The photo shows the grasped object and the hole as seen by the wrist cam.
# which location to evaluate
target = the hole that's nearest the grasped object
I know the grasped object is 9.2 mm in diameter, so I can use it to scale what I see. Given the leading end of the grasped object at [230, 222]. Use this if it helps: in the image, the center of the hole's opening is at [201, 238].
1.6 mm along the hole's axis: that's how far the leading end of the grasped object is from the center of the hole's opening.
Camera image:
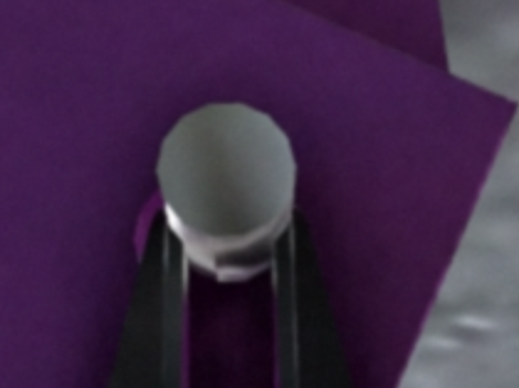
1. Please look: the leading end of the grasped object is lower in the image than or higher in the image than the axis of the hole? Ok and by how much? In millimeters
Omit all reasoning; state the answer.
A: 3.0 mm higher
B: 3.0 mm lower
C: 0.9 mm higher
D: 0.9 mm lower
C

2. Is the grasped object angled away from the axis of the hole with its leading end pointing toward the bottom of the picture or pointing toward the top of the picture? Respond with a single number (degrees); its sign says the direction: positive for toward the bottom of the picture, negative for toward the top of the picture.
0

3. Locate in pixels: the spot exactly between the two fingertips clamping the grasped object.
[229, 196]

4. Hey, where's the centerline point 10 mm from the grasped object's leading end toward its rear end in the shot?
[228, 194]

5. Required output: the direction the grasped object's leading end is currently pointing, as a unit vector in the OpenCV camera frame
[0.04, 0.28, 0.96]

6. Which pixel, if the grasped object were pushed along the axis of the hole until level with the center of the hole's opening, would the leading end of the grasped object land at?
[230, 226]

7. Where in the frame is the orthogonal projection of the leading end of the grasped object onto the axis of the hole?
[201, 234]
